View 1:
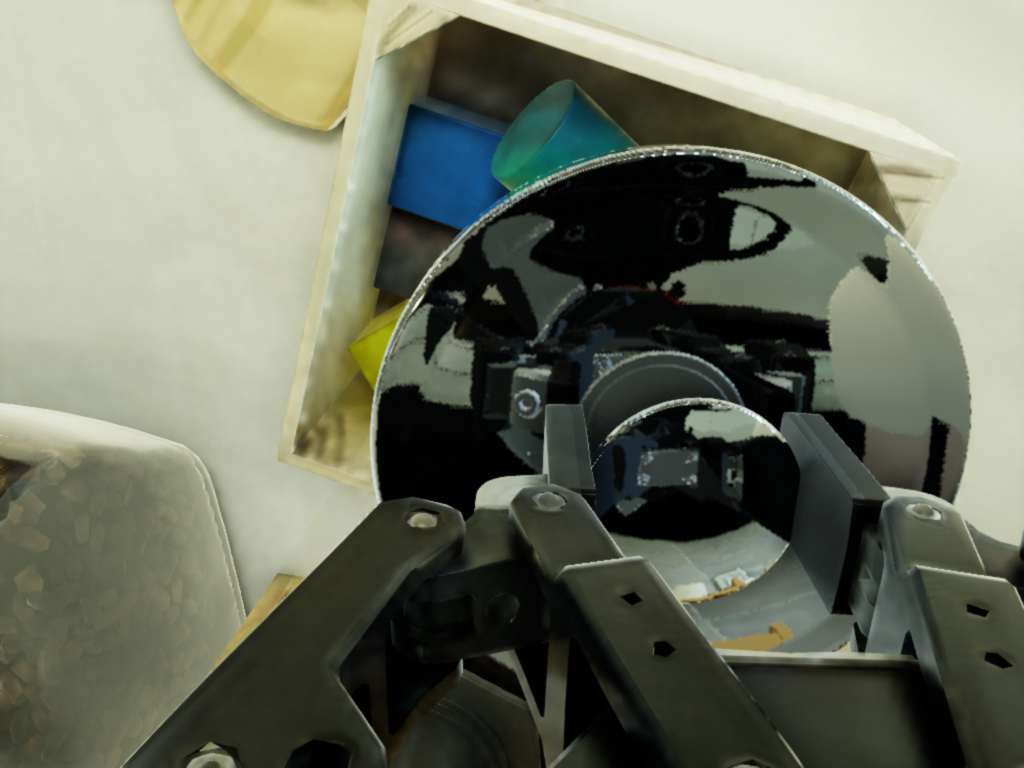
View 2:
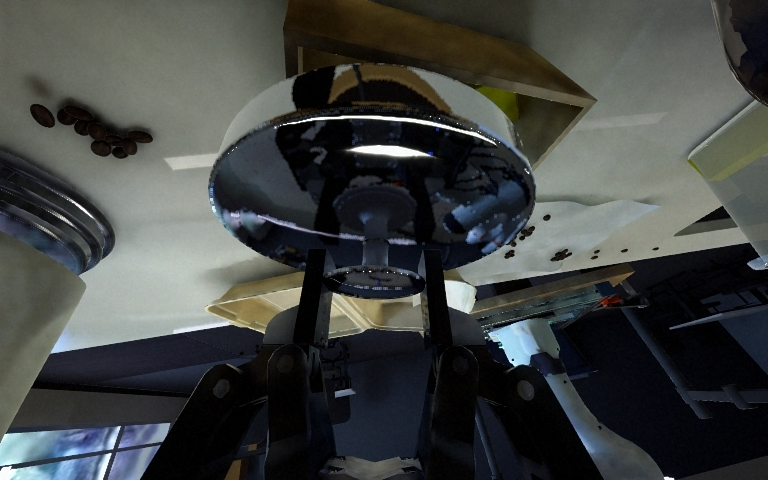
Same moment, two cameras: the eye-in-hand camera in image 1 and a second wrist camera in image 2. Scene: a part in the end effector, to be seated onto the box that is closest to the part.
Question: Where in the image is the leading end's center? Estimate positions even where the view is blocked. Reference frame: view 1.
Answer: [656, 430]

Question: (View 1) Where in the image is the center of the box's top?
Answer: [567, 333]

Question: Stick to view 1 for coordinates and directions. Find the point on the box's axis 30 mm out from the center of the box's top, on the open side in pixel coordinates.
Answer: [550, 385]

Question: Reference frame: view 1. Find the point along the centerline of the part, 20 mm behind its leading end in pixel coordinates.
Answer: [671, 464]

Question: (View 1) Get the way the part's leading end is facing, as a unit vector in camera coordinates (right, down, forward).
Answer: [0.01, -0.30, 0.95]

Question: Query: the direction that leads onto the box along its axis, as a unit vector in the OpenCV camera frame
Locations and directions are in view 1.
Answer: [0.18, -0.42, 0.89]

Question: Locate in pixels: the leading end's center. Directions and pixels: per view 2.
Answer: [375, 206]

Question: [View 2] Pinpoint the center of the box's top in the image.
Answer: [413, 197]

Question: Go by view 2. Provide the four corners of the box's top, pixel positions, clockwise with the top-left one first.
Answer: [278, 24], [599, 99], [459, 255], [296, 258]

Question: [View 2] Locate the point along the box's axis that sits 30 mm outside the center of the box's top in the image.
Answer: [427, 240]

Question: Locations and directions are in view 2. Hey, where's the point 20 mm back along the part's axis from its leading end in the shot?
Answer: [375, 244]

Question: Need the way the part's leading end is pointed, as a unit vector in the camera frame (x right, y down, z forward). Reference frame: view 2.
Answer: [0.00, -0.90, 0.44]

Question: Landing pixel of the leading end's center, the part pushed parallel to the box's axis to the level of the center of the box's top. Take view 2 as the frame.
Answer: [371, 182]

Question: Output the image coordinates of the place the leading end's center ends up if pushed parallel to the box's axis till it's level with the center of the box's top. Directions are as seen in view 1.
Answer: [658, 399]

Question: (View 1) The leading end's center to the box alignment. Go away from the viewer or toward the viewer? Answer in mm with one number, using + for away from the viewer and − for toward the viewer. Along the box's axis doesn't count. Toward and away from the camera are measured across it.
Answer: -13.4

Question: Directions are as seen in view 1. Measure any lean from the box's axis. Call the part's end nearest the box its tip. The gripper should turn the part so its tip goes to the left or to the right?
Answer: So the tip goes to the right.

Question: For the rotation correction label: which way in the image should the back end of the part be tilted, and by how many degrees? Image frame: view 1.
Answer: Left, 9°

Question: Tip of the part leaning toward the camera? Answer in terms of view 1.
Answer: No

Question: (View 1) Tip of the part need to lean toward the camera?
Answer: Yes
